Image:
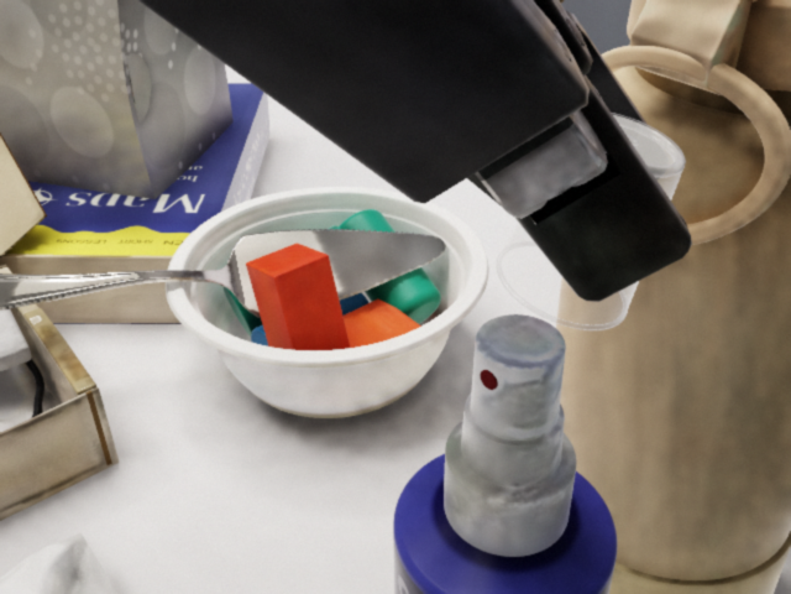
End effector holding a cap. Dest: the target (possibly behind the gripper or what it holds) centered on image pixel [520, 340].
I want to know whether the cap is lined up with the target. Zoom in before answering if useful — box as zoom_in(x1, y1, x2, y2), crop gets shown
zoom_in(390, 60, 740, 410)
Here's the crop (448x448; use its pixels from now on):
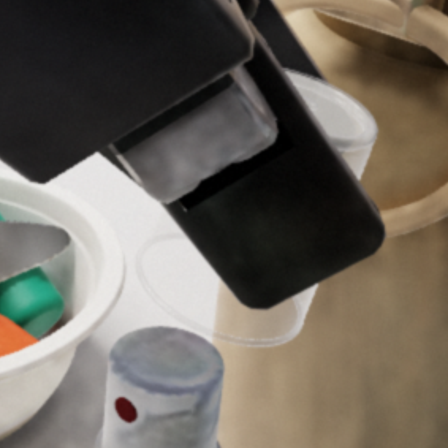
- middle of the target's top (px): (165, 359)
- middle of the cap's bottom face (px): (218, 289)
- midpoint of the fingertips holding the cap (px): (307, 216)
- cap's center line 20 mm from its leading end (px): (270, 180)
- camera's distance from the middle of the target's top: 17.4 cm
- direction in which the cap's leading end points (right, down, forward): [-0.27, 0.77, 0.58]
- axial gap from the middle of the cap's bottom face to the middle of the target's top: 6 mm
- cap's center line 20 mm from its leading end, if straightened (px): (232, 174)
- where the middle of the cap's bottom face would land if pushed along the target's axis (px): (214, 321)

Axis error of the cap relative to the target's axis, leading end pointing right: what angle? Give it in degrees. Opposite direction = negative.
-16

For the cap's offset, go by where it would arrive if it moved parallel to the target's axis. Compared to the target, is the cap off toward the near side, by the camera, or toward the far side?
Toward the far side, 11 mm.
